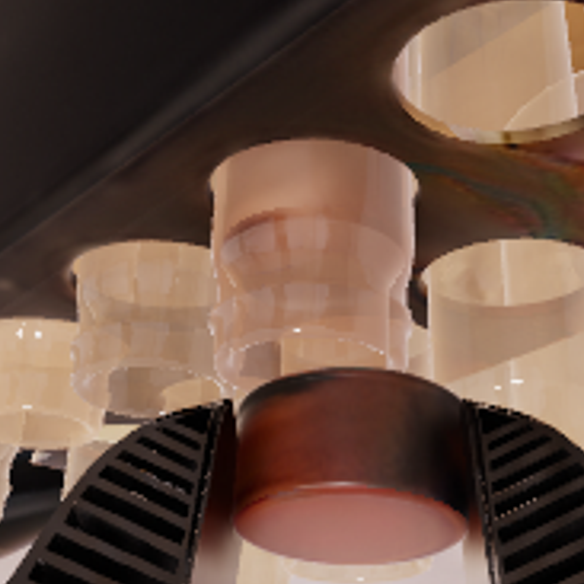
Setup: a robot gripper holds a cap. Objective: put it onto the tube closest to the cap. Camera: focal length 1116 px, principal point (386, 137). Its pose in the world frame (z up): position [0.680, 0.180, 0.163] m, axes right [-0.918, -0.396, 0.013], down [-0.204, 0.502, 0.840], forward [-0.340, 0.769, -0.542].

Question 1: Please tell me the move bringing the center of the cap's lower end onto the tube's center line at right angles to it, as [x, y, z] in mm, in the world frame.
[6.2, 0.5, 0.0]
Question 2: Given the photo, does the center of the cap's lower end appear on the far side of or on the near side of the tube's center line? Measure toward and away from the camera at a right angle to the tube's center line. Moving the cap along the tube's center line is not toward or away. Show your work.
Leading end at (354, 417), tube at (310, 371)
Gap along the axis ≈ 5.7 mm
Pushed straight on, it lands at (354, 376)
Its miss has a component of 4.8 px to the far side
Scale that way ≈ 2.71 px/mm
Offset = 4.8 / 2.71 = 1.8 mm
=> far side
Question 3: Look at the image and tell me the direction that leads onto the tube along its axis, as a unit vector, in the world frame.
[0.00, 0.00, -1.00]
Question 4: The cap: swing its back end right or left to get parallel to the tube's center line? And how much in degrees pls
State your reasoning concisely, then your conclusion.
Leading end at (354, 417)
10 mm back along its center line: (352, 492)
If it were straight, that would be at (354, 494)
The difference has a component of 2.3 px left
At about 7.86 px/mm, that's 2.3 / 7.86 = 0.3 mm
Its back end leans asin(0.3 / 10) = 2° that way, so its leading end points right
=> 2 deg right
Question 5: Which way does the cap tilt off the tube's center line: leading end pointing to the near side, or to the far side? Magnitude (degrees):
5 deg to the far side
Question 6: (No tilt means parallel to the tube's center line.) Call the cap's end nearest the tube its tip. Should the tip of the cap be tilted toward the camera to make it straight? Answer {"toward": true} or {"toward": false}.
{"toward": true}
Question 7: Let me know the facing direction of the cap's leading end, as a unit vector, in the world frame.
[-0.06, 0.07, -1.00]
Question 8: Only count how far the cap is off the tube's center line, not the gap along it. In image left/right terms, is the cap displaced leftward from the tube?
No
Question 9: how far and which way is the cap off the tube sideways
6.0 mm right
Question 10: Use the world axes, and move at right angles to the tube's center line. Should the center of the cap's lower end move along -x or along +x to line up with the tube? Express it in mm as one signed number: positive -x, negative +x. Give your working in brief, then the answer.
Move right ≈ -6.0 mm, along [-0.94, -0.35, 0.00]
Move to the far side ≈ -1.8 mm, along [-0.35, 0.94, 0.00]
x: -6.0 × -0.94 + -1.8 × -0.35 = 6.3 mm
=> -6.3
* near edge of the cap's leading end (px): (357, 365)
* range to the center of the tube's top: 15.3 cm
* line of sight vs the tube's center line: 69 deg
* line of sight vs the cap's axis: 66 deg
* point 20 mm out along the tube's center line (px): (306, 525)
